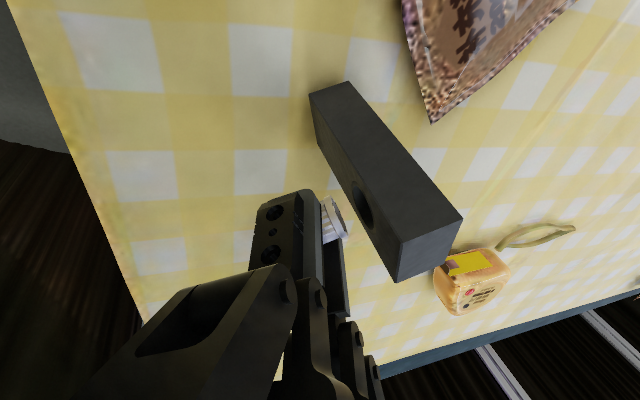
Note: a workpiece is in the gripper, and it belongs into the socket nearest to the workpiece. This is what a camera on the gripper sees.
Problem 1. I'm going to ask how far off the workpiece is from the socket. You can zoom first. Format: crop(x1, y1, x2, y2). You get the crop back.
crop(300, 170, 400, 270)
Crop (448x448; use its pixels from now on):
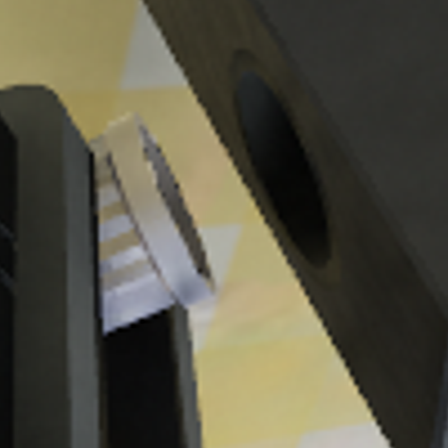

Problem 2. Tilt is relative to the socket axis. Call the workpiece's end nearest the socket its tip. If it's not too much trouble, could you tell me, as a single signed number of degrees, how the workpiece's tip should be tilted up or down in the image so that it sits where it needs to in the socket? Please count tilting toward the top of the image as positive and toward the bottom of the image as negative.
-3°

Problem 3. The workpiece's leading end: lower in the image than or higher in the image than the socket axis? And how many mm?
1 mm higher

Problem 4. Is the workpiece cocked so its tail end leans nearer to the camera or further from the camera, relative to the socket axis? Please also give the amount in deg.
15 degrees further

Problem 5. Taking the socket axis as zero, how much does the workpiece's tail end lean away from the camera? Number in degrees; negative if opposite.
15

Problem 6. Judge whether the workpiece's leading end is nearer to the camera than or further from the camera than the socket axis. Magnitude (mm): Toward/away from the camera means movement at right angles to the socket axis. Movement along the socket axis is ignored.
2 mm further

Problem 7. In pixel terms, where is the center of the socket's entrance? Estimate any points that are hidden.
(282, 169)

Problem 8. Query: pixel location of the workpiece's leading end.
(175, 202)

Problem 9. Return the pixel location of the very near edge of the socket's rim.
(308, 160)

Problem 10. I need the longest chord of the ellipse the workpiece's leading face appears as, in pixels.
200

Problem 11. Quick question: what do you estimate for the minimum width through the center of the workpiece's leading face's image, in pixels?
20

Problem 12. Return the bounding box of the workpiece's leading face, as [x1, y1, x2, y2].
[133, 111, 216, 295]

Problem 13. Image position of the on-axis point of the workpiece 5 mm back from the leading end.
(122, 226)

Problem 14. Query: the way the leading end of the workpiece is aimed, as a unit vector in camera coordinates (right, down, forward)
[0.90, -0.41, -0.14]

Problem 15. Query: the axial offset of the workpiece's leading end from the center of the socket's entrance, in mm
9

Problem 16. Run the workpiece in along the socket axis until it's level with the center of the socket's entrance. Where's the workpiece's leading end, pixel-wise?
(275, 164)

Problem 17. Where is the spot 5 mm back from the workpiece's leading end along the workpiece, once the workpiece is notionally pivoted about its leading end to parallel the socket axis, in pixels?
(121, 223)
